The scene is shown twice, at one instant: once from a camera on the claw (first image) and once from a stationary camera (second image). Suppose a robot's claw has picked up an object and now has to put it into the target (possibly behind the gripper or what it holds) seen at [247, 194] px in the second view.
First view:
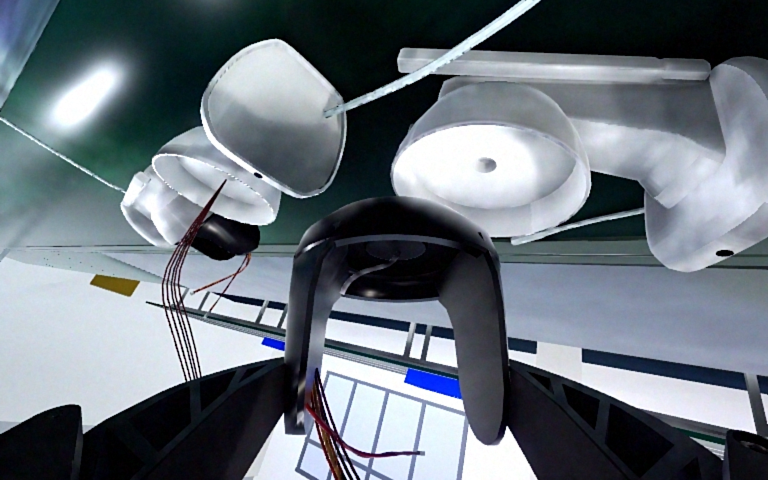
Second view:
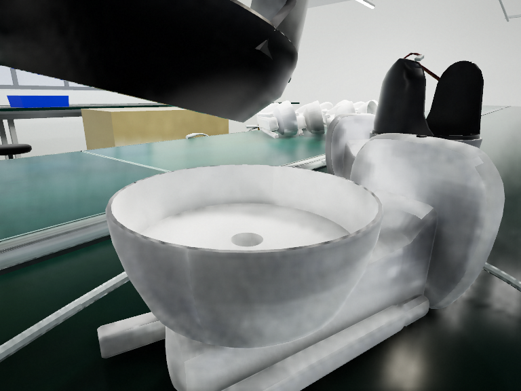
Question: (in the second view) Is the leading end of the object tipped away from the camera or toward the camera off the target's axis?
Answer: Toward
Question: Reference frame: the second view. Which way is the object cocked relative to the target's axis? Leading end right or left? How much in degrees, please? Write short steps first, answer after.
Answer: Leading end at (132,96)
20 mm back along its center line: (143,21)
If it were straight, that would be at (124,17)
The difference has a component of 18.4 px right
At about 3.95 px/mm, that's 18.4 / 3.95 = 4.7 mm
Its rear end leans asin(4.7 / 20) = 14° that way, so its leading end points left
Final answer: Left, 14 deg
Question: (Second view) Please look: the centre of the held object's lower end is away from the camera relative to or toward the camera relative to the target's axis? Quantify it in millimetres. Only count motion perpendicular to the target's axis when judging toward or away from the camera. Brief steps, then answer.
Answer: The second view: leading end at (132,96), target at (247,194)
The first view: leading end at (395,235), target at (479,192)
Let g be the gap along the axis, d the offset away from the second view's camera, and s the offset to the right in the second view
s ≈ -33.5 mm
In the second view it looks 27.9 mm out along the axis: 0.96 g + 0.28 d + 0.04 s = 27.9
In the first view it looks 23.1 mm out along the axis: 0.8 g - 0.56 d + 0.2 s = 23.1
Solving: g = 32.5 mm, d = -6.8 mm
Final answer: Toward, 6.8 mm
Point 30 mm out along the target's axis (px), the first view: (471,247)
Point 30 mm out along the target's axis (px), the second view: (246,105)
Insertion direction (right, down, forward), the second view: [0.00, 0.96, 0.29]
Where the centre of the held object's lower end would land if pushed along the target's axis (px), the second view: (144,206)
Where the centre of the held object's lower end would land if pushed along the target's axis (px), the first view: (411,179)
